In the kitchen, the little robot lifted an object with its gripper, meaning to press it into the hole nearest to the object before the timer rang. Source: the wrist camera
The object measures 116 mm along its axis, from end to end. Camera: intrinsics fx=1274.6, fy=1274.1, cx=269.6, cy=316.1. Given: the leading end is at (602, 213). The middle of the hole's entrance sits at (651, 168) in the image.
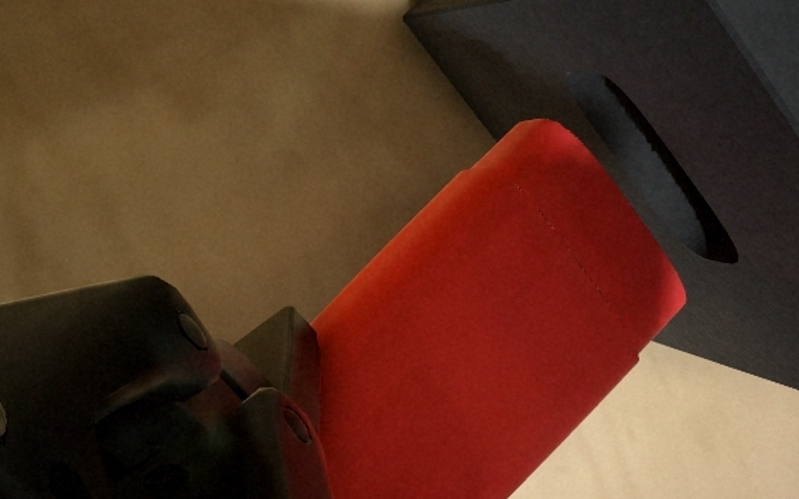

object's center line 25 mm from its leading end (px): (502, 315)
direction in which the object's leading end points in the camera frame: [0.70, -0.67, 0.24]
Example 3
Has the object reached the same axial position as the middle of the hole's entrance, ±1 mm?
no
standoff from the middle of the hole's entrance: 13.6 mm
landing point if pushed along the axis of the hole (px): (661, 158)
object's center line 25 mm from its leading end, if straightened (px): (492, 316)
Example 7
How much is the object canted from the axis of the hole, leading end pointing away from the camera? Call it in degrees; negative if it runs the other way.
9.3
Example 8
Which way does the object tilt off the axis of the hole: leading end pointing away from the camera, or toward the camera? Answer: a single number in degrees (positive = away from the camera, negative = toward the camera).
9.3
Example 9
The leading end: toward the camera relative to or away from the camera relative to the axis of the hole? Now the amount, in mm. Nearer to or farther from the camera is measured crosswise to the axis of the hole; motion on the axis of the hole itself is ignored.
toward, 6.4 mm
